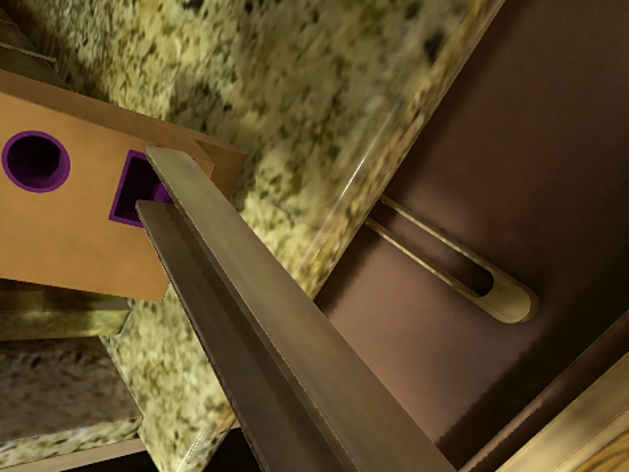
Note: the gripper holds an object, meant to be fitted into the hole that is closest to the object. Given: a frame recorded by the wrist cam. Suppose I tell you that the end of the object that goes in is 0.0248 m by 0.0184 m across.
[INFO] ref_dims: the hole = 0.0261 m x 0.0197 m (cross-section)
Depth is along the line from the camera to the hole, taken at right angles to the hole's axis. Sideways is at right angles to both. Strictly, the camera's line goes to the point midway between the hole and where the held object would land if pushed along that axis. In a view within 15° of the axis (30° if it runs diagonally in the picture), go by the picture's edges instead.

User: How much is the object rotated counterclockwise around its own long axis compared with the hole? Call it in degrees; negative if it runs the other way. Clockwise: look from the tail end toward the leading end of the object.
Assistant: 8
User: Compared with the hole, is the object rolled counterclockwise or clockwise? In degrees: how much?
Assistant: counterclockwise, 8 degrees
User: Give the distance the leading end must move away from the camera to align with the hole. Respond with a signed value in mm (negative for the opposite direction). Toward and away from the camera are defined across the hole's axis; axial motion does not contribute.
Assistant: 4
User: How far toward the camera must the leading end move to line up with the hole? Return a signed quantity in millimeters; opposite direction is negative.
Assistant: -4
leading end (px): [159, 178]
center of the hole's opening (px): [145, 193]
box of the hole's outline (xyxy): [113, 155, 178, 226]
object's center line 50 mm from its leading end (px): [195, 235]
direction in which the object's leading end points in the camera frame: [-0.37, -0.58, 0.73]
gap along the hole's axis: 4 mm
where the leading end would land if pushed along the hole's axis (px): [157, 174]
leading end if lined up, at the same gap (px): [147, 197]
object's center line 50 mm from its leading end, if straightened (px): [195, 235]
